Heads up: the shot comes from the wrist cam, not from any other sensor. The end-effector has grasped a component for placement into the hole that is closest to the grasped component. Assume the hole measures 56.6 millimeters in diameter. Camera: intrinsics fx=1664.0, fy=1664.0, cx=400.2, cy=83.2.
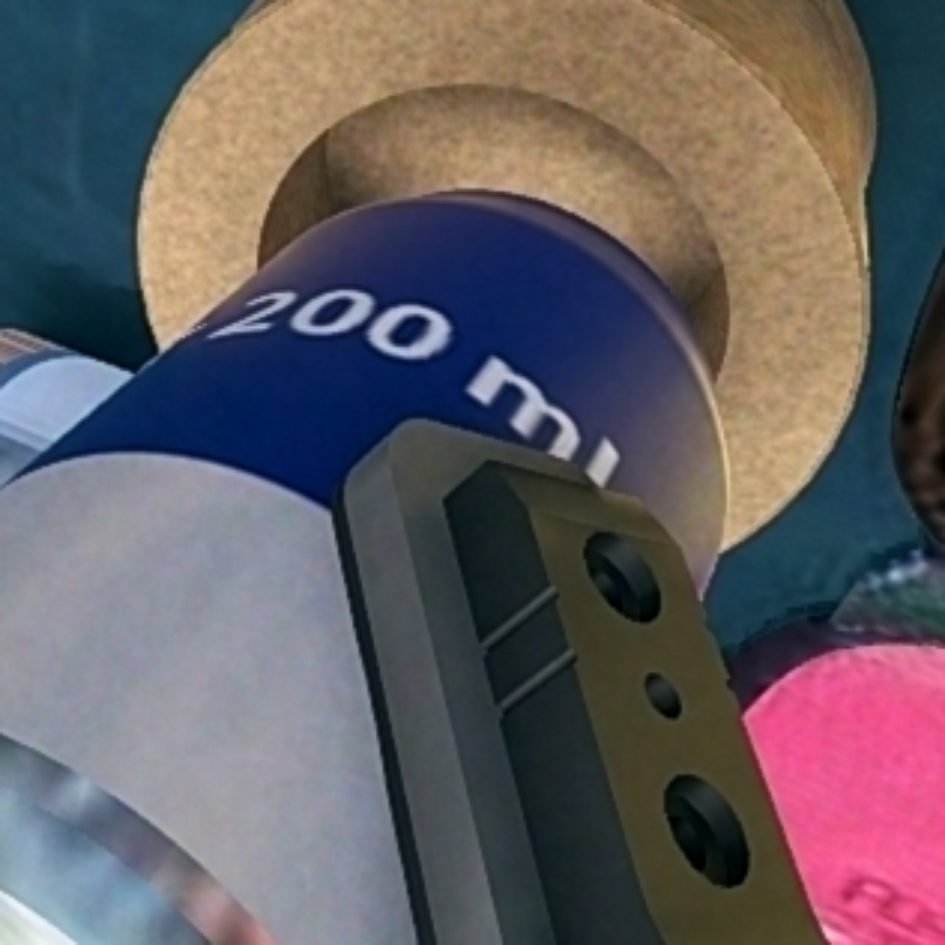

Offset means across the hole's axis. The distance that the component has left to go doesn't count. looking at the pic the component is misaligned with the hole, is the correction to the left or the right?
to the left
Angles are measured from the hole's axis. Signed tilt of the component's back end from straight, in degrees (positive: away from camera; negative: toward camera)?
-3.5°
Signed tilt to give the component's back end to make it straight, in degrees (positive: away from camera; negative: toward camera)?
+3.5°
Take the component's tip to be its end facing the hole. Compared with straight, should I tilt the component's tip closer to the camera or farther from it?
Closer to the camera.
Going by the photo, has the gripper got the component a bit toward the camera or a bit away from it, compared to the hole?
A bit away from the camera, 1.8 mm.
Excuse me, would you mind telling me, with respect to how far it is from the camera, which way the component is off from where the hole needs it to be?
Too far from the camera
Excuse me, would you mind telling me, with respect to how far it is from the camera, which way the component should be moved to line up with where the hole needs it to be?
Nearer the camera
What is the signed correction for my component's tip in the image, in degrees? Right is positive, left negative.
-10.8°
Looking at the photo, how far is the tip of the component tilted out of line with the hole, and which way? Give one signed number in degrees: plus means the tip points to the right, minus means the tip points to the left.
10.8°
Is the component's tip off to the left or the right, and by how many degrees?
The right, 10.8°
